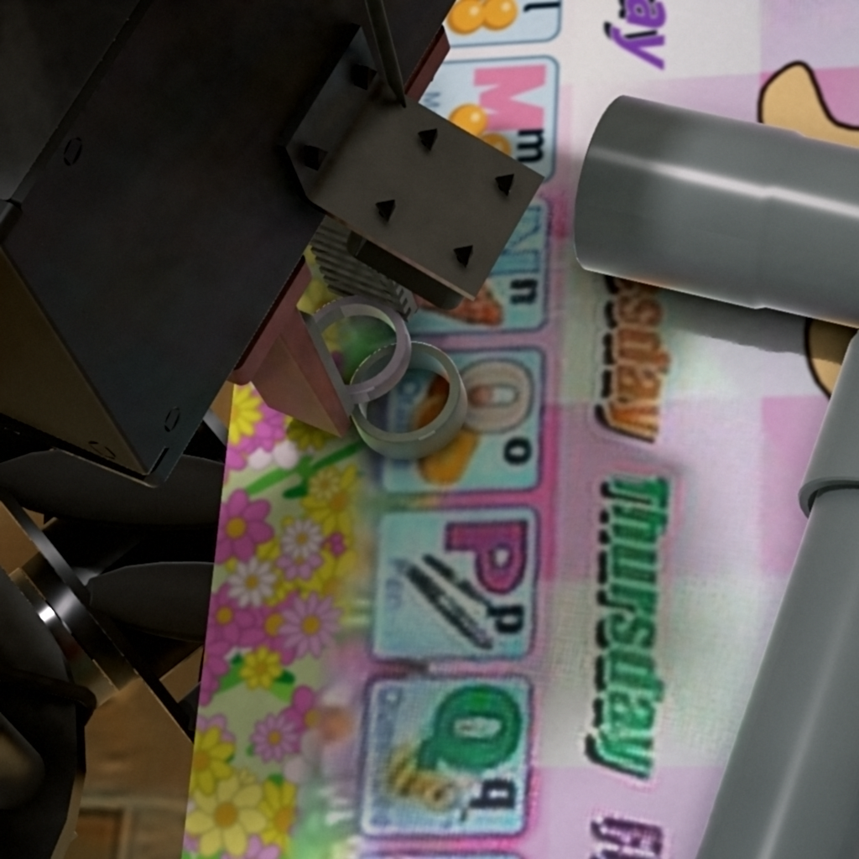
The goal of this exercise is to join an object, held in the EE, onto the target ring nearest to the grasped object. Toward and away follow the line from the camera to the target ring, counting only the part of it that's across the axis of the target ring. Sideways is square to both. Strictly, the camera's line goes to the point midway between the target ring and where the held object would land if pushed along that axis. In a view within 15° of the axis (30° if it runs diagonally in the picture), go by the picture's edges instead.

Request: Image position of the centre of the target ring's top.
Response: (403, 391)

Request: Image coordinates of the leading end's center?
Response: (356, 354)

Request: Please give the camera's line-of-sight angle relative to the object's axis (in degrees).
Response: 31°

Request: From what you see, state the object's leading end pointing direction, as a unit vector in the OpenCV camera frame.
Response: [0.18, 0.45, 0.88]

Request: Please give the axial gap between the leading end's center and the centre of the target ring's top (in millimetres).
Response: 2 mm

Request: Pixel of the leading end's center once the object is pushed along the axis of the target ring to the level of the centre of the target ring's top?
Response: (358, 358)

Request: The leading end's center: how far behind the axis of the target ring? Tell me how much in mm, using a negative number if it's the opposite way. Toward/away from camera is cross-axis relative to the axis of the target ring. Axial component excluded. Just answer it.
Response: 12

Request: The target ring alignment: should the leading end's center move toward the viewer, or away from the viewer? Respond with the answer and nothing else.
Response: Toward

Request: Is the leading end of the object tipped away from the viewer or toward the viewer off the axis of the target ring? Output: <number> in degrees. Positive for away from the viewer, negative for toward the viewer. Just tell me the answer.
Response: 0
